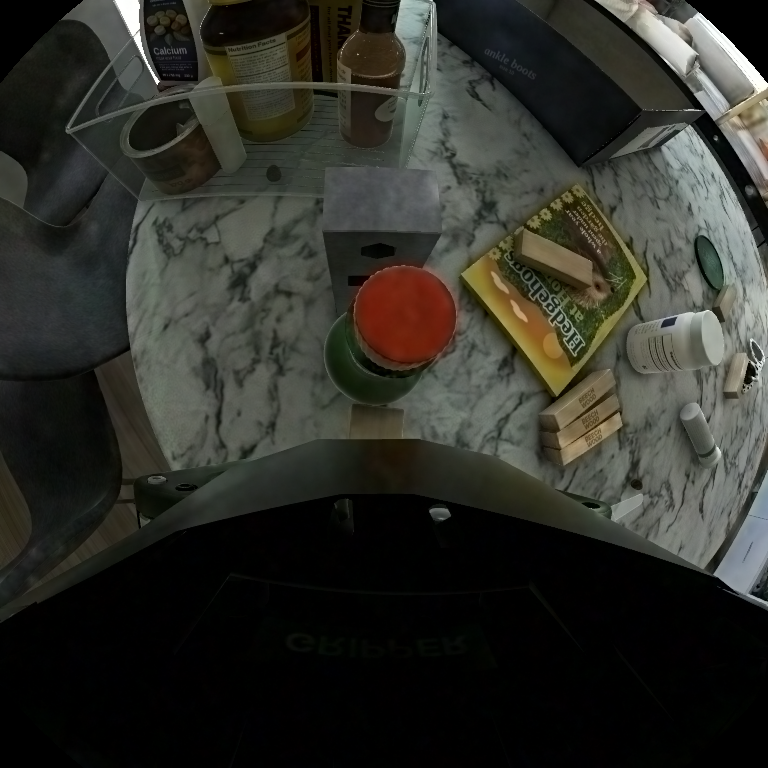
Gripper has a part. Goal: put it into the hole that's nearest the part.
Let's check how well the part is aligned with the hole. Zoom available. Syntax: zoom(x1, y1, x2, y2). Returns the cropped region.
zoom(270, 230, 510, 470)
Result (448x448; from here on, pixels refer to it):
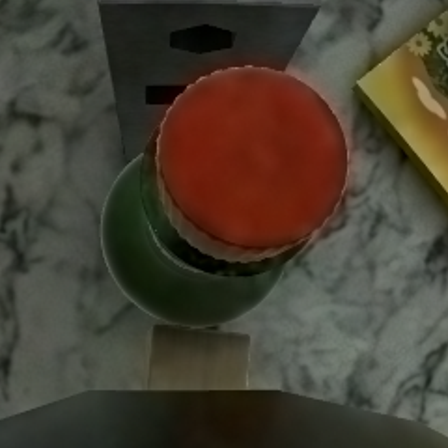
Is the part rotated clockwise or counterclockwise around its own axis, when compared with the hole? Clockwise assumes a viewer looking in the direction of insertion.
clockwise
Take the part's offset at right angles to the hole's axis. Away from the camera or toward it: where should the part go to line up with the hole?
Away from it
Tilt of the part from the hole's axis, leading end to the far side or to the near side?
far side
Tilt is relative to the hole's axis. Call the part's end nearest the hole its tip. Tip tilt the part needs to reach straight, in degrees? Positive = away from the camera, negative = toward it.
-10°
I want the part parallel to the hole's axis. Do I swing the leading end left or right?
left
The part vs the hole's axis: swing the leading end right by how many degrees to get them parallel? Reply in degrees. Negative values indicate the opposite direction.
-6
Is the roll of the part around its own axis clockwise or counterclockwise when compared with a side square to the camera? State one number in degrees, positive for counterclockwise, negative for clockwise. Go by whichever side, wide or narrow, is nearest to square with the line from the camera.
-11
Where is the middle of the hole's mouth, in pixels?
[191, 94]
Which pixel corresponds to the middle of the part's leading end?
[197, 332]
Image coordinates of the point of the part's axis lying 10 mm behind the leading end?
[194, 370]
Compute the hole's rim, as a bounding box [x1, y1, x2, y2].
[144, 85, 242, 104]
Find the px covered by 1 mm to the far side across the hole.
1.2
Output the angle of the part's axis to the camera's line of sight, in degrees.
82
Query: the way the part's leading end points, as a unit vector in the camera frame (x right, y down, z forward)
[0.08, -0.98, 0.21]
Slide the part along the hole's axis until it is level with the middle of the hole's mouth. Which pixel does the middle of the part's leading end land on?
[192, 89]
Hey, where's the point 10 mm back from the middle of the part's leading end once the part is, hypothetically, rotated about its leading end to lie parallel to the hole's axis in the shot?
[198, 370]
